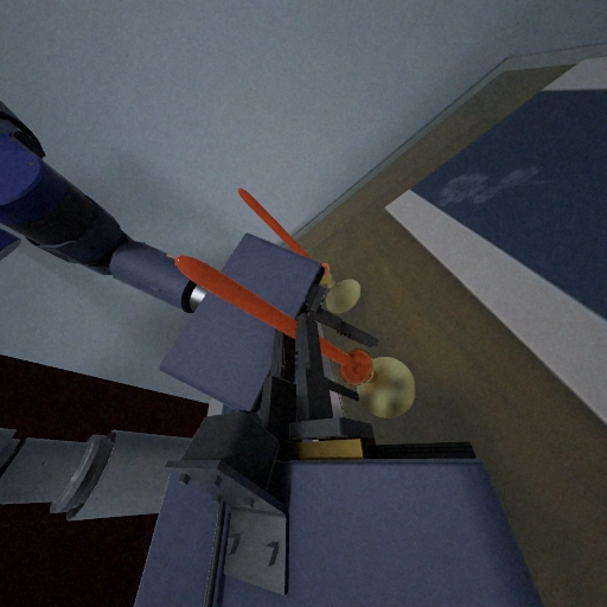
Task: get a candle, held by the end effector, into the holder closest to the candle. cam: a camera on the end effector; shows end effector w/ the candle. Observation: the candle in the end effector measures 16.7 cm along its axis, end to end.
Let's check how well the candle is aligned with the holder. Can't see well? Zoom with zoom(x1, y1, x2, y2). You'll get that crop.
zoom(290, 300, 410, 420)
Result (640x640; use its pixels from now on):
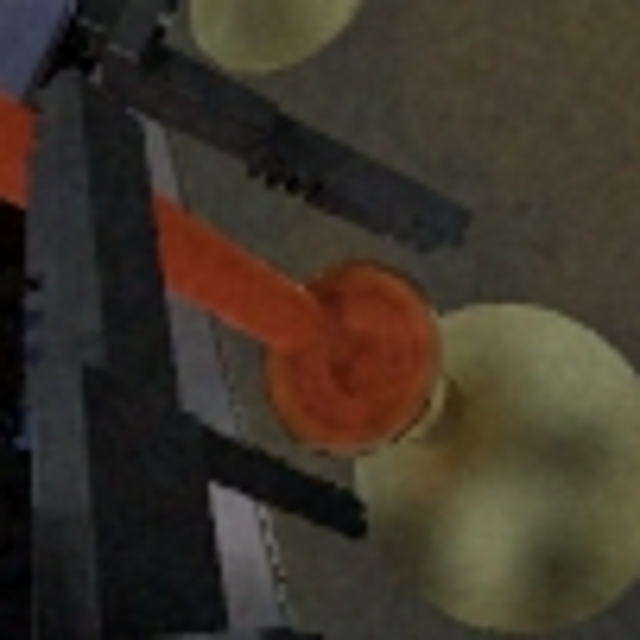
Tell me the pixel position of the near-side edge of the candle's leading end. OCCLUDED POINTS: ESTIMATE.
(318, 337)
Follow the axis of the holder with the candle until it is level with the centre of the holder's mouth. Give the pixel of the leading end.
(311, 333)
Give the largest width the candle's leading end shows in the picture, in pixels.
66 px
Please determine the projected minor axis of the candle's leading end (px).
59 px
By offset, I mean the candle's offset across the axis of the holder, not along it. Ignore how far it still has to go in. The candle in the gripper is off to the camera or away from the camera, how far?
Away from the camera, 8.1 mm.
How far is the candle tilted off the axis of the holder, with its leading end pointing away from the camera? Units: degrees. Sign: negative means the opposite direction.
+8
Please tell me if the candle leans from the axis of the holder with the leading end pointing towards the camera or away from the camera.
away
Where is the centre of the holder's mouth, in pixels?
(346, 353)
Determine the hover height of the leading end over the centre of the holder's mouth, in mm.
6.9 mm
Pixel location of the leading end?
(292, 320)
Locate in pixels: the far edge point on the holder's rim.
(284, 312)
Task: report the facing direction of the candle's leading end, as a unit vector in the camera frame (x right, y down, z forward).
[0.56, 0.44, 0.70]
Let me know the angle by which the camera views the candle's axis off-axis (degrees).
28°
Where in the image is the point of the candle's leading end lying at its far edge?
(268, 304)
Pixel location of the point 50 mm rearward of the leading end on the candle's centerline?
(150, 234)
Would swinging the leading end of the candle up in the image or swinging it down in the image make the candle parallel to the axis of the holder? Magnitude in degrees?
down, 1°
